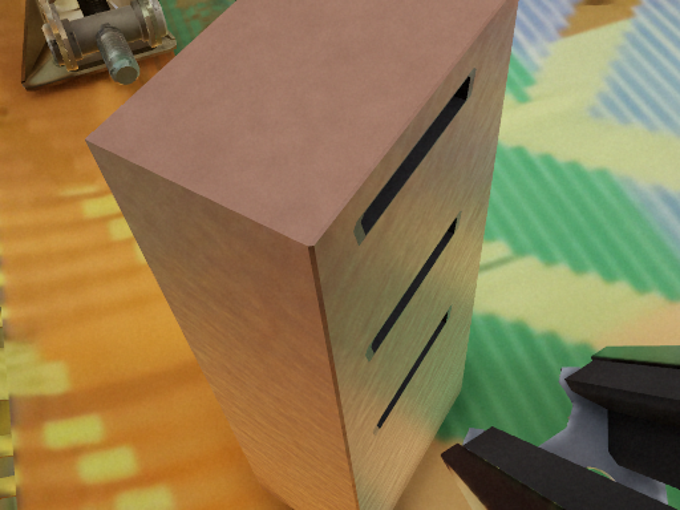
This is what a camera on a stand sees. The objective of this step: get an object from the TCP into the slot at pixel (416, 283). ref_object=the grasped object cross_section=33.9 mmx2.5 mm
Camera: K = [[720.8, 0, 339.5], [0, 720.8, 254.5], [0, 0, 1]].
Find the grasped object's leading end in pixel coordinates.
(515, 397)
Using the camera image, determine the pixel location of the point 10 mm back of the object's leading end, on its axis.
(544, 438)
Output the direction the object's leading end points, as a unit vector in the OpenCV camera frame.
[-0.52, -0.78, 0.34]
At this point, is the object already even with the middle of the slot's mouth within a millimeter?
No
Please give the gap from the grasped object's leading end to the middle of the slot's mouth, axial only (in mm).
27.2 mm
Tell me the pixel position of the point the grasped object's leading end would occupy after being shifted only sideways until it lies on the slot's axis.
(537, 340)
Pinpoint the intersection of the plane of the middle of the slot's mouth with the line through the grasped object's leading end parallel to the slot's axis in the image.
(403, 341)
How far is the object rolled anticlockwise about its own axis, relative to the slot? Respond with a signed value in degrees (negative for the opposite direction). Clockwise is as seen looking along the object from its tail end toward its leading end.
10
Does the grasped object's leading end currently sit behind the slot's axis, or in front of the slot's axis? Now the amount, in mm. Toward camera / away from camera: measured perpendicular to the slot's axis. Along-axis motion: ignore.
Behind, 12.2 mm
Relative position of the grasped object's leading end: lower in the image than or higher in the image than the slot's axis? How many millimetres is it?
Lower, 12.5 mm
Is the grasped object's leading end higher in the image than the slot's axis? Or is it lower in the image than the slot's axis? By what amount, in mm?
Lower, 12.5 mm
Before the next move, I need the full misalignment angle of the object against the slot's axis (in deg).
29°
